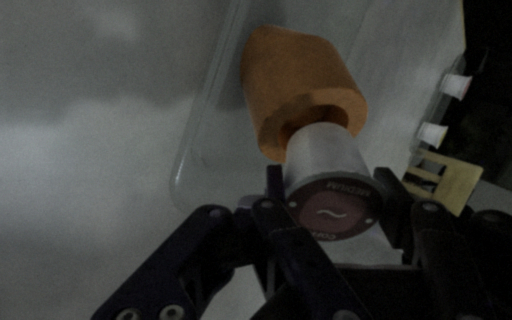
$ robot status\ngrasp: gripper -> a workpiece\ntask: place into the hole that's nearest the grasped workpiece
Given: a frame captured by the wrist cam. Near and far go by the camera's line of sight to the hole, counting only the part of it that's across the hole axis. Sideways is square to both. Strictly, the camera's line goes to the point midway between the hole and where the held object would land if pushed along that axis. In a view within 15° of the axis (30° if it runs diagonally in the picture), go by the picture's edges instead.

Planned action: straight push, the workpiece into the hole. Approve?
Not yet. Tilt the workpiece's back end 8 degrees to the right and 17 degrees away from the viewer, pivoting on its leading end. Then push it straight in.
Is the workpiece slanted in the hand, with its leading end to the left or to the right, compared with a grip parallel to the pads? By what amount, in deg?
0 degrees
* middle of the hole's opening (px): (313, 130)
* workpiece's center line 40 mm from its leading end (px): (330, 206)
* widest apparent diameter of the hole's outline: 74 px
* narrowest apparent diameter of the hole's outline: 43 px
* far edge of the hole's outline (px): (320, 149)
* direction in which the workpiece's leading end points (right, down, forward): [0.02, -0.67, 0.74]
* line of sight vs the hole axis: 54 degrees
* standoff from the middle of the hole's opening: 13.1 mm
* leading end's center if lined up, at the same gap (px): (320, 149)
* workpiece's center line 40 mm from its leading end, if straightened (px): (347, 214)
